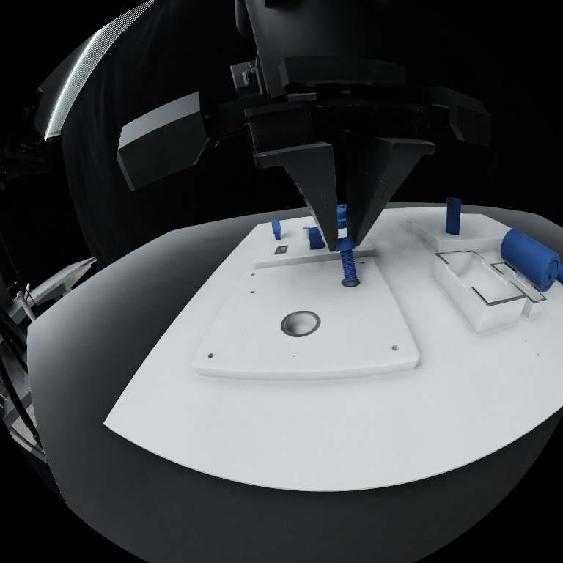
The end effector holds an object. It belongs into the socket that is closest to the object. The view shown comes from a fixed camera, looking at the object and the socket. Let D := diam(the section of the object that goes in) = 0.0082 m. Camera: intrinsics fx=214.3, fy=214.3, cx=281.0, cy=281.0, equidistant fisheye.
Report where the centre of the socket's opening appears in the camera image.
(350, 282)
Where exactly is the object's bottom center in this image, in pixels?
(351, 280)
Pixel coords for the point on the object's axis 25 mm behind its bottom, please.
(343, 242)
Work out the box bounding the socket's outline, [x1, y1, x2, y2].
[344, 279, 356, 285]
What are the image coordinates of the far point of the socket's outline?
(350, 279)
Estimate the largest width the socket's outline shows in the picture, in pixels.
13 px
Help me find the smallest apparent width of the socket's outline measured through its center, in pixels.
7 px
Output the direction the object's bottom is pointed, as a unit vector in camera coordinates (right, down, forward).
[0.23, 0.96, 0.16]
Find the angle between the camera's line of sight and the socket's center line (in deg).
60 deg
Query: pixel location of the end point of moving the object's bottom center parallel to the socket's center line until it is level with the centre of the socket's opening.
(351, 285)
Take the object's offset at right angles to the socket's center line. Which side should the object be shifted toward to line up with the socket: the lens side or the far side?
the far side
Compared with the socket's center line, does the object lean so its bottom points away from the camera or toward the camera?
Toward
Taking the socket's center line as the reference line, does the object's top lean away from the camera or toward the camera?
Away
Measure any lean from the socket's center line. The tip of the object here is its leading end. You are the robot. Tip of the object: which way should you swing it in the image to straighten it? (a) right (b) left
b
